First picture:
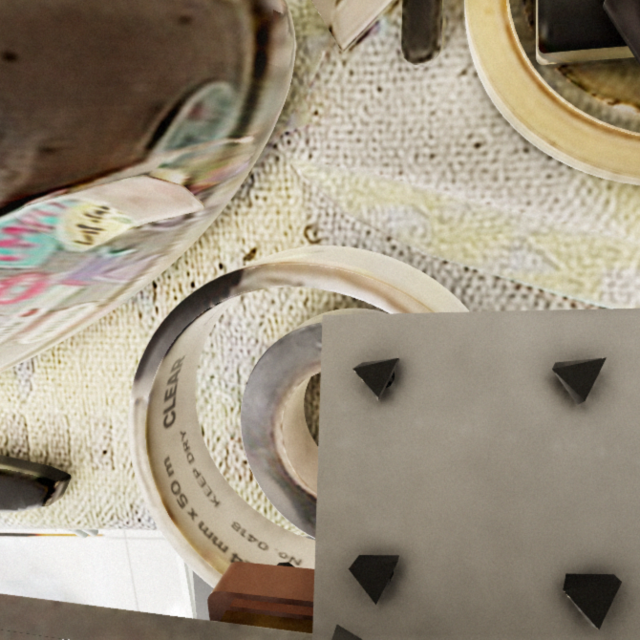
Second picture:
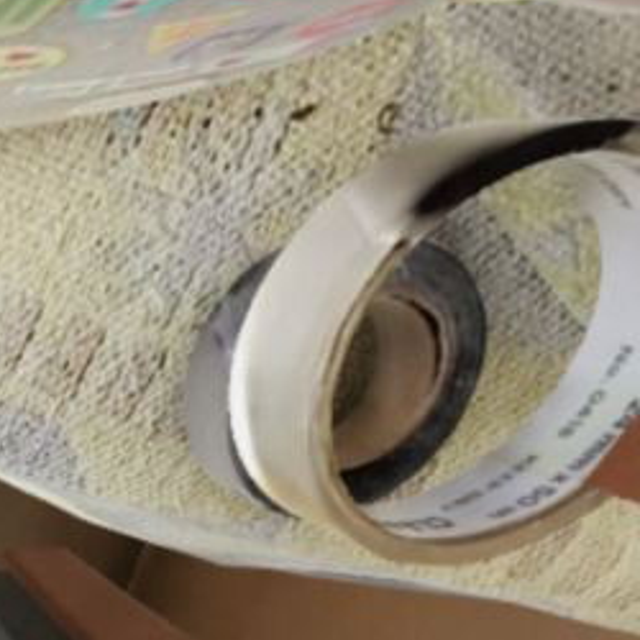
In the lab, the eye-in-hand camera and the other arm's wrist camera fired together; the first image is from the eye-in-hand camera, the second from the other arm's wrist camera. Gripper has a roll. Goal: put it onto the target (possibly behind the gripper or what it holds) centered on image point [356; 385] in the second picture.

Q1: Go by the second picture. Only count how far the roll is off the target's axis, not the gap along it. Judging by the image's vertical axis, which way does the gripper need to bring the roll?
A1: Down
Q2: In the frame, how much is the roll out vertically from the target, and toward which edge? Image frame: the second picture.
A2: 12.8 mm, toward the top edge
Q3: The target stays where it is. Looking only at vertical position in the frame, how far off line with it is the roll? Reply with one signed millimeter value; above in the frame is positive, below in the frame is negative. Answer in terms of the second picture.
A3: +12.8 mm
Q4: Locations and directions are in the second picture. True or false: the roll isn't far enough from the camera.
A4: False
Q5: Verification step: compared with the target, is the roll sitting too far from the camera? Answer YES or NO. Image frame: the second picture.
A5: YES
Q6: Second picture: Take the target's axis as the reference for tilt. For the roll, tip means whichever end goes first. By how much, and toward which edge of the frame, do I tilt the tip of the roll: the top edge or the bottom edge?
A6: 3° toward the bottom edge
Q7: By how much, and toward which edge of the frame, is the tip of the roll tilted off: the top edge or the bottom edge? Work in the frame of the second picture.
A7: 3° toward the top edge
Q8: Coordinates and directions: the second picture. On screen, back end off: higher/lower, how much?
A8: Lower, 3°
